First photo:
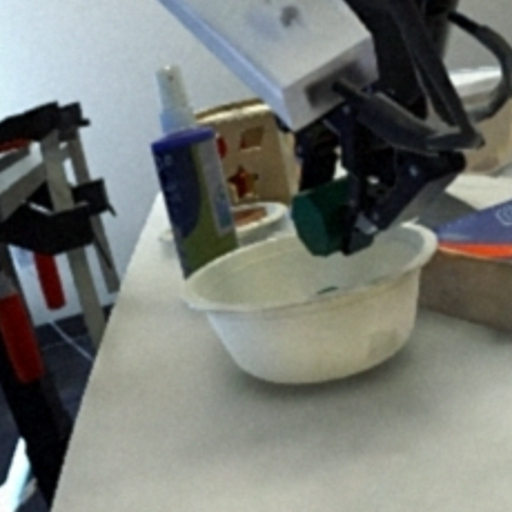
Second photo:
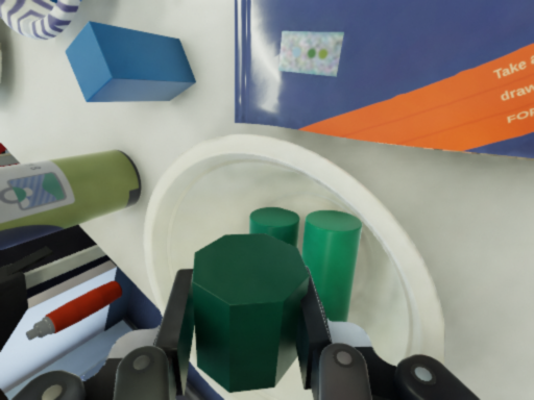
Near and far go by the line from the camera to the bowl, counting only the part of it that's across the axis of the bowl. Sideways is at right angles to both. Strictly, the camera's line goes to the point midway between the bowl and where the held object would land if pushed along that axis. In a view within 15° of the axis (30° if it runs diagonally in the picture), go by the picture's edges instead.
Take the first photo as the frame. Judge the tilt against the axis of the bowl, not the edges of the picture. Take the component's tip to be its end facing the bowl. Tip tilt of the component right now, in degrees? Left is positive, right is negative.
-6°
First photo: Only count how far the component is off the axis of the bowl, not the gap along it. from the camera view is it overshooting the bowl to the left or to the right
to the right
